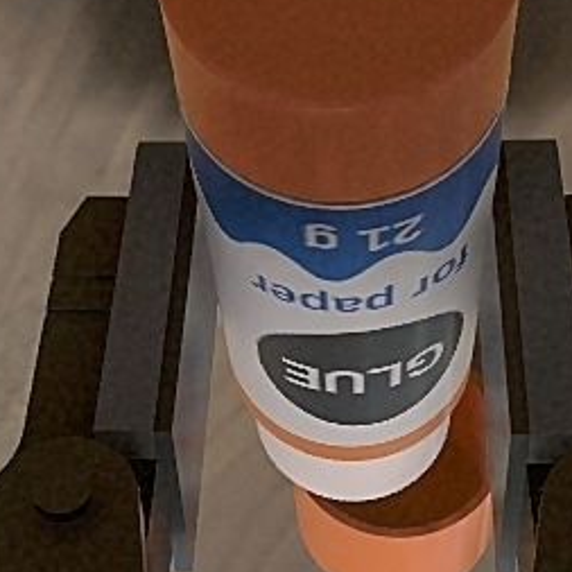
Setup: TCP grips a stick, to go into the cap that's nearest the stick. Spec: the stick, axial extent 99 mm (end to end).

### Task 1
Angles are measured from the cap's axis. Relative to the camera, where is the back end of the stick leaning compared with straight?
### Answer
Toward the camera
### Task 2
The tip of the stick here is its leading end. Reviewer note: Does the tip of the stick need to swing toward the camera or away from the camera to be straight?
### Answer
The tip needs to swing 5° toward the camera.
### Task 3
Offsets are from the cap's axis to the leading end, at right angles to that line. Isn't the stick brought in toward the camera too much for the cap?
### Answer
No
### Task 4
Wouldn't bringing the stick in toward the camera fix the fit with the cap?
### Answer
Yes
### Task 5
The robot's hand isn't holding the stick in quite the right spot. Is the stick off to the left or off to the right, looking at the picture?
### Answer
It's off to the left.
